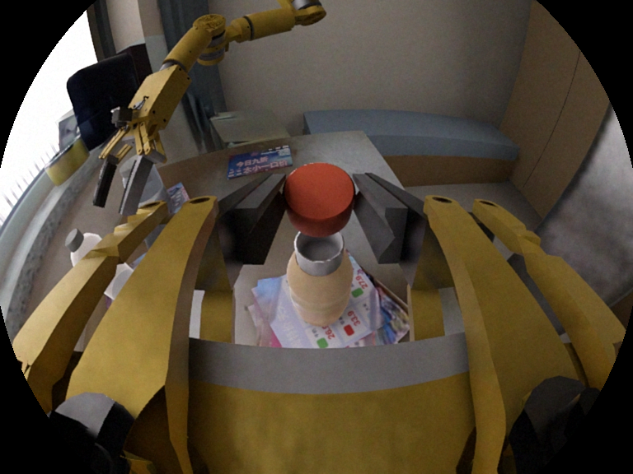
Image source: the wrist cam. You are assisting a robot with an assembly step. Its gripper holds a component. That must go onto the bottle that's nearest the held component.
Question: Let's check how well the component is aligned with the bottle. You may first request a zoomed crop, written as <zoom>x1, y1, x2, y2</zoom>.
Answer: <zoom>250, 150, 400, 300</zoom>
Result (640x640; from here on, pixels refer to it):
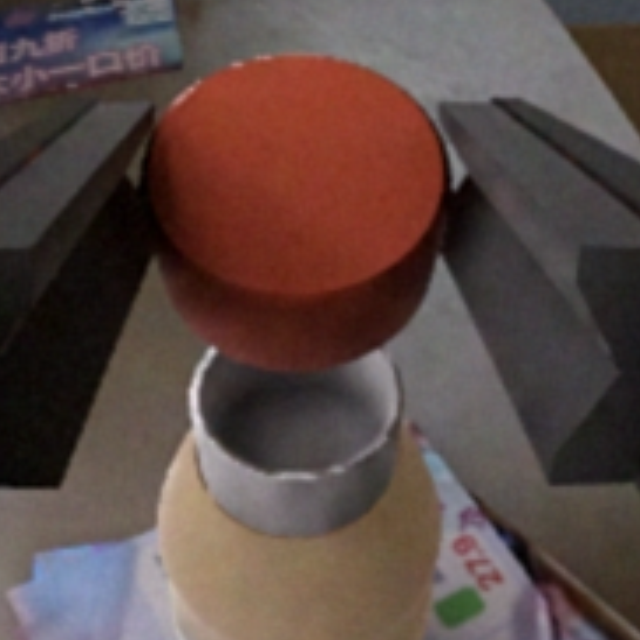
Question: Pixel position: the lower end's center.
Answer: (297, 243)
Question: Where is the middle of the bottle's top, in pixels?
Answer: (297, 392)
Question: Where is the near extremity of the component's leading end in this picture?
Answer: (299, 372)
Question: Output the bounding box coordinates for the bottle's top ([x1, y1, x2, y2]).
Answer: [192, 313, 403, 483]
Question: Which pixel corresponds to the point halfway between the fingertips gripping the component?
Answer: (296, 168)
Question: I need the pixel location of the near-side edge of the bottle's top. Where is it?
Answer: (298, 484)
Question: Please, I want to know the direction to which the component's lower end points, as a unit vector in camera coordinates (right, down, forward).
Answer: [0.02, 0.39, 0.92]
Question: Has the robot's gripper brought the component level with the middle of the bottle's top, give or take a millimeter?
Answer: No
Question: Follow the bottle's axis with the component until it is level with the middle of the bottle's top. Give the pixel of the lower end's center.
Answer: (298, 381)
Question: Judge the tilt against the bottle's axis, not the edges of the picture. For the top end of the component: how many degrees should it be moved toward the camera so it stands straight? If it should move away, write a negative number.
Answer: -15.3°
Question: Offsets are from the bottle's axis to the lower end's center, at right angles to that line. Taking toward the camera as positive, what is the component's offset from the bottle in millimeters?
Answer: -2.5 mm
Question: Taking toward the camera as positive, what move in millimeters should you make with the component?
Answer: 2.5 mm
